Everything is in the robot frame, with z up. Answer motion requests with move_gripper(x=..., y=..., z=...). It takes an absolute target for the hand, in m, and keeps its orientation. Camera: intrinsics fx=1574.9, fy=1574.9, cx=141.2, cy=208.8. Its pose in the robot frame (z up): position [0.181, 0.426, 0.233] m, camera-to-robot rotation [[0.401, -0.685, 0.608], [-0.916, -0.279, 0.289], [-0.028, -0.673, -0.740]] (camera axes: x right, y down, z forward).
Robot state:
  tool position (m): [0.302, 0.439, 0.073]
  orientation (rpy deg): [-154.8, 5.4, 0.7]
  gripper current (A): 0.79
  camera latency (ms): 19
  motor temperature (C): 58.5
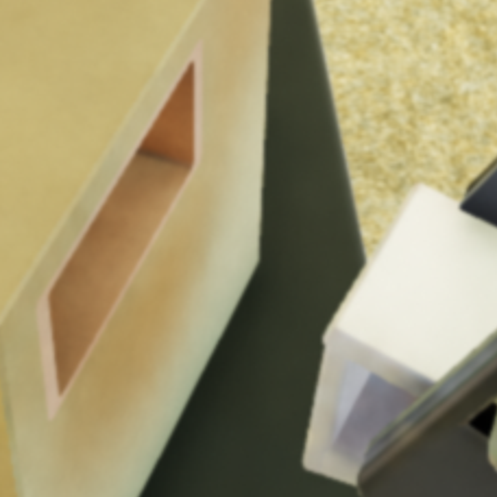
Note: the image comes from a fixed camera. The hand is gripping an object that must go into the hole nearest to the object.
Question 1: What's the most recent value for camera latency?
19 ms
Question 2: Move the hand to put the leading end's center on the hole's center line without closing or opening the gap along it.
move_gripper(x=0.302, y=0.439, z=0.077)
